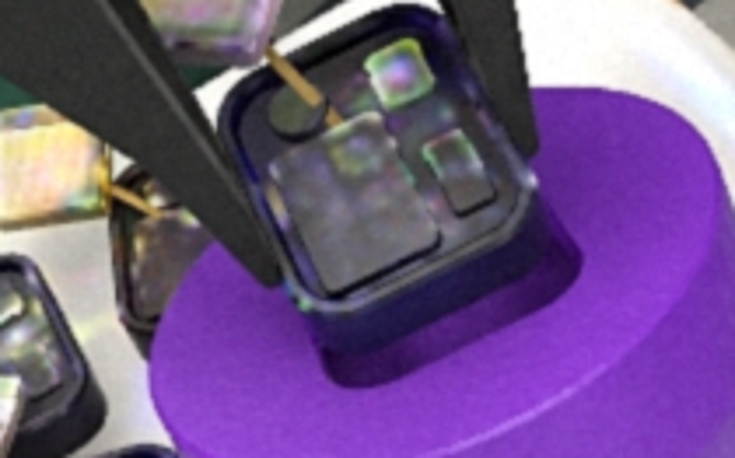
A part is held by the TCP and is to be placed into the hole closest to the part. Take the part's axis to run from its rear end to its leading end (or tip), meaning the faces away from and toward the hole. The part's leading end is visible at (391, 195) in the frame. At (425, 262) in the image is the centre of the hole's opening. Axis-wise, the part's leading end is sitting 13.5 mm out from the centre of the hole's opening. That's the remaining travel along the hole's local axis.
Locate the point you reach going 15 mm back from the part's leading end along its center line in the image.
(366, 143)
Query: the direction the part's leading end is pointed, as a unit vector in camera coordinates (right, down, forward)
[0.26, 0.53, 0.81]
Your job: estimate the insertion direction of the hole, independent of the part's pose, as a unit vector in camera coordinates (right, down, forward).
[0.37, 0.80, 0.48]
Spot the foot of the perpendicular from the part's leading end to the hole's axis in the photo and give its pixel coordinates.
(394, 194)
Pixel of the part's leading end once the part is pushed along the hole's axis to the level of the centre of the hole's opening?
(423, 262)
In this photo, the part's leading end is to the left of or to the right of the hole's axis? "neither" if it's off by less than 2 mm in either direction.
neither
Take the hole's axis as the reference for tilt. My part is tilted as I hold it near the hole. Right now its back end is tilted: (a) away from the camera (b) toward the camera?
b
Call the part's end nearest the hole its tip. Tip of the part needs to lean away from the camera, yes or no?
No
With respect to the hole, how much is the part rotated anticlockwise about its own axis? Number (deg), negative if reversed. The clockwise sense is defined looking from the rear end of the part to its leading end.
-1
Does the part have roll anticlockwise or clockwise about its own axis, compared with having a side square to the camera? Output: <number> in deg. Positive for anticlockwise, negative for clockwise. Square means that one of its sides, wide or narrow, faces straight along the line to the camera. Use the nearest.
0
